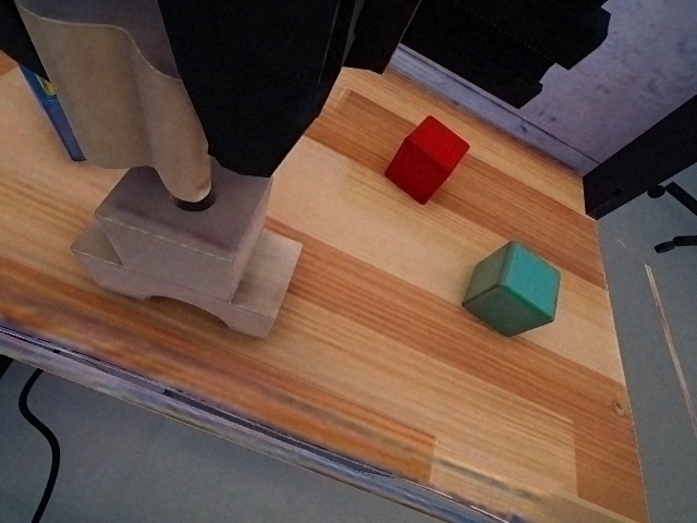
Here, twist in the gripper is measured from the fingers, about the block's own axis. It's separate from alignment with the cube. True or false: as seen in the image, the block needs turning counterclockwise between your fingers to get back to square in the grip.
False
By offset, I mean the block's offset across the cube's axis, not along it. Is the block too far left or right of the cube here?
left
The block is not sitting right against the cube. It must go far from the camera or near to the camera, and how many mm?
Near to the camera, by 5 mm.
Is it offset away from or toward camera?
Away
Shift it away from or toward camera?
Toward
